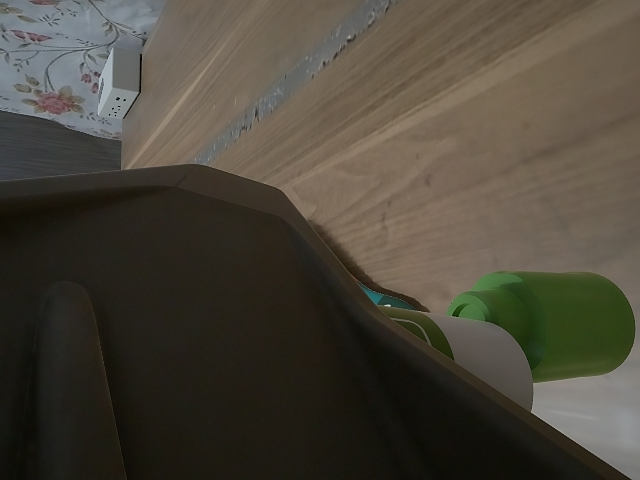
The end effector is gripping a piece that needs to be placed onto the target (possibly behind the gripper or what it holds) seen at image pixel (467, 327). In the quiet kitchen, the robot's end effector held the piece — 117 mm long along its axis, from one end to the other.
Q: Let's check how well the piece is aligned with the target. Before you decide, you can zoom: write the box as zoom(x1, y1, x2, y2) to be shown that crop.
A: zoom(310, 180, 610, 480)
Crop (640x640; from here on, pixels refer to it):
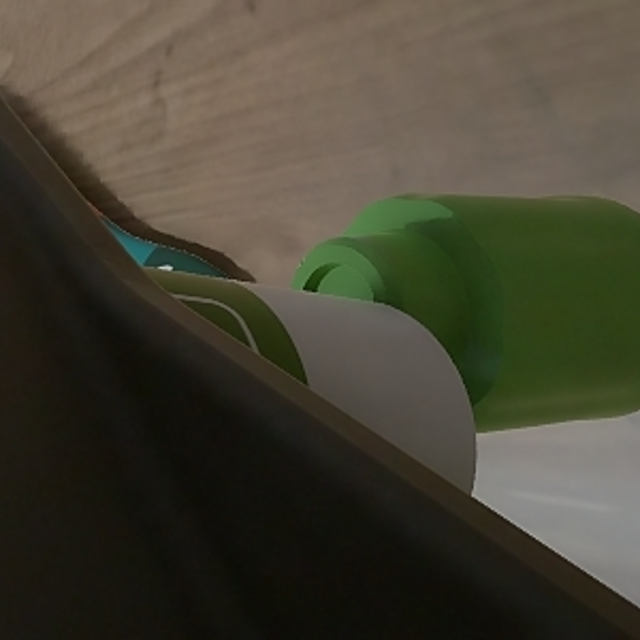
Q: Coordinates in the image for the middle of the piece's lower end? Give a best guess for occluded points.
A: (362, 438)
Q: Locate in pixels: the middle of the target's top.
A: (337, 315)
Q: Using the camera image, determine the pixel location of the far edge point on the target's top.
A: (282, 323)
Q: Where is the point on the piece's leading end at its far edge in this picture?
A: (262, 439)
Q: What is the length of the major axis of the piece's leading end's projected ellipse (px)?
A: 284
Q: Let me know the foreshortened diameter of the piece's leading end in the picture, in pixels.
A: 219
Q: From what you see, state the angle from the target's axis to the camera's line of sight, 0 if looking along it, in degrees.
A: 45
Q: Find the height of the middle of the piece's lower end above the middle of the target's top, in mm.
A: 2
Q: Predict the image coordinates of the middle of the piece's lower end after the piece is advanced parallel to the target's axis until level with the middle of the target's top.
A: (383, 436)
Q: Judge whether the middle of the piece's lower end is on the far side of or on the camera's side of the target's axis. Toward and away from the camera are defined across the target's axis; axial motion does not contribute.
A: camera's side
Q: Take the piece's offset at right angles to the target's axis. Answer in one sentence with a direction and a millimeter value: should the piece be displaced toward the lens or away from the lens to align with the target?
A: It should be displaced 3 mm away from the lens.
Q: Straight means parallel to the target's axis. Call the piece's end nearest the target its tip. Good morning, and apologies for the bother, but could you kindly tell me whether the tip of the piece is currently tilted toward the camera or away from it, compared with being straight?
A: Away
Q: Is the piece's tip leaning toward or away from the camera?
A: It's leaning away from the camera.
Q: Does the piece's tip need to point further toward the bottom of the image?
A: No
